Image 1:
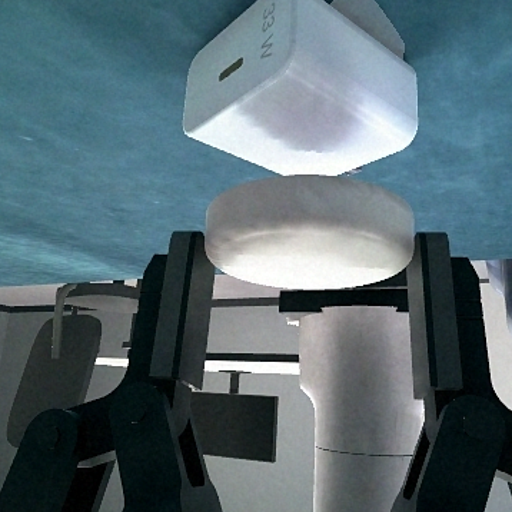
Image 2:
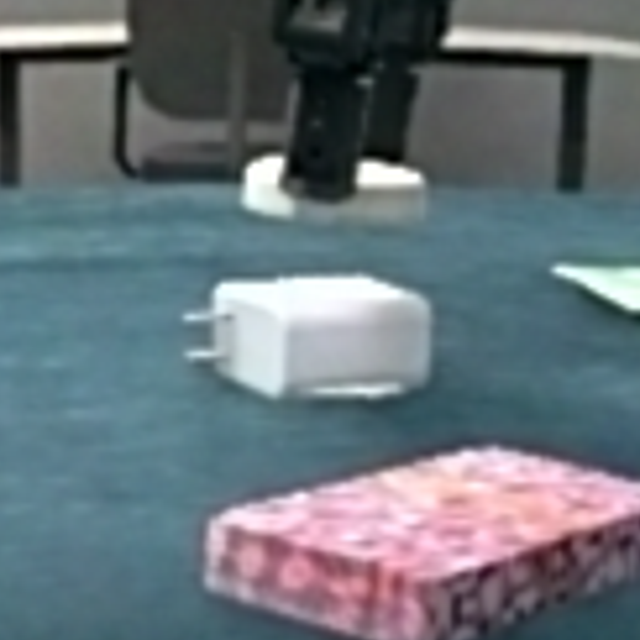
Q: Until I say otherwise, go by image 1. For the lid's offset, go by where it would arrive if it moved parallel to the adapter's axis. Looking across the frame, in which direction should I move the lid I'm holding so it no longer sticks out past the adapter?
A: To the left.
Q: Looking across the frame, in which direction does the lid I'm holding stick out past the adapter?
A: To the right.
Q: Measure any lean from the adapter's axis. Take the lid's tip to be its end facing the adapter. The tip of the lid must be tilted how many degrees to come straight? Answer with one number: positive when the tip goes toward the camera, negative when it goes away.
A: +3°
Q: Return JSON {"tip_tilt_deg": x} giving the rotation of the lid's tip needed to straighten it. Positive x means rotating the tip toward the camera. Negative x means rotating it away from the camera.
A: {"tip_tilt_deg": 3}
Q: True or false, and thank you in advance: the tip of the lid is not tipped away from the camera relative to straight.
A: False
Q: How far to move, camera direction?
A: 5.2 mm away from the camera.
